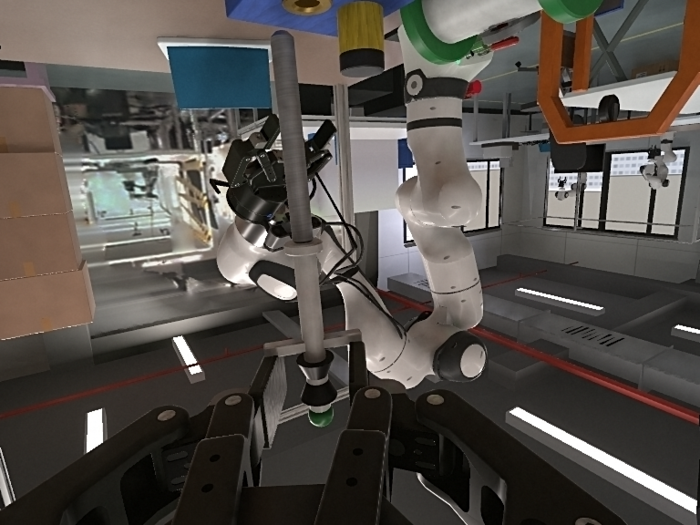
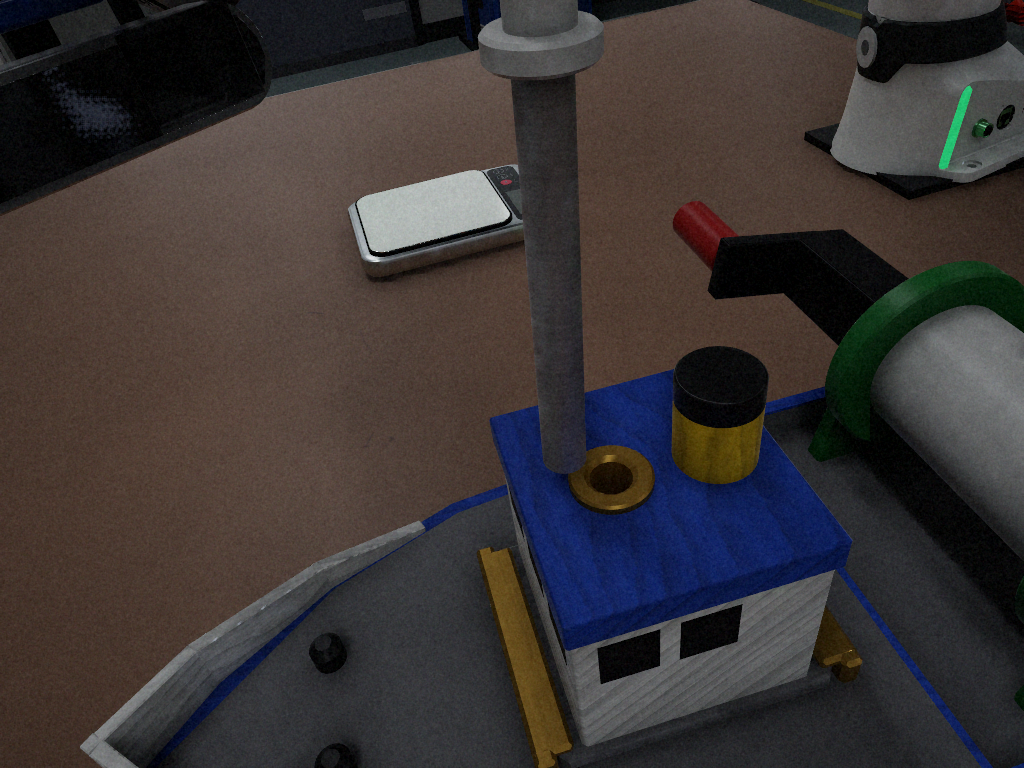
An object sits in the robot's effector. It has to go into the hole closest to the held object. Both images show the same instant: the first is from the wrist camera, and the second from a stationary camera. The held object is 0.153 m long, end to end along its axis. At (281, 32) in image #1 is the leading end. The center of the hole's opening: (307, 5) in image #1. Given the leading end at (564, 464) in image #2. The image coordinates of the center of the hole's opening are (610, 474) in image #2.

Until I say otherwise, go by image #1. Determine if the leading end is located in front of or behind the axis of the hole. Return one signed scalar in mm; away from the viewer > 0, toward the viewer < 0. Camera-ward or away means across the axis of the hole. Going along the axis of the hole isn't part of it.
-2
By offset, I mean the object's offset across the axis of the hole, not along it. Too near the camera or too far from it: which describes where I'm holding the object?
Too near the camera.
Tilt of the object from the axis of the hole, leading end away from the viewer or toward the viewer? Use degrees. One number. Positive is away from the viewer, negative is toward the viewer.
-2
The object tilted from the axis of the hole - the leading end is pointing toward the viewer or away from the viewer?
Toward
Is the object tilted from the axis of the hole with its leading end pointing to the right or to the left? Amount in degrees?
Left, 1 degree
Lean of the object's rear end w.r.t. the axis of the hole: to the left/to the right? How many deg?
Right, 1 degree
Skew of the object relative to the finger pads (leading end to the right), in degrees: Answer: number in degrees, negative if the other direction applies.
-1
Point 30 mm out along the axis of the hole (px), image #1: (313, 99)
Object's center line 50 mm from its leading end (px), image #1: (297, 183)
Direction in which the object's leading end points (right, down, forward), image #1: [-0.07, -0.97, -0.25]
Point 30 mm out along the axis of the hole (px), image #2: (604, 355)
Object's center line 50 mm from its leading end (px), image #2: (551, 222)
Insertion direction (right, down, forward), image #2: [0.12, 0.76, 0.64]
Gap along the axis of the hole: 9 mm
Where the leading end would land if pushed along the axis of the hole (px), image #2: (568, 495)
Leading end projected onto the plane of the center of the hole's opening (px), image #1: (278, 3)
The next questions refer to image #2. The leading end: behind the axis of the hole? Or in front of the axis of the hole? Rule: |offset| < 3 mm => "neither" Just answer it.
In front
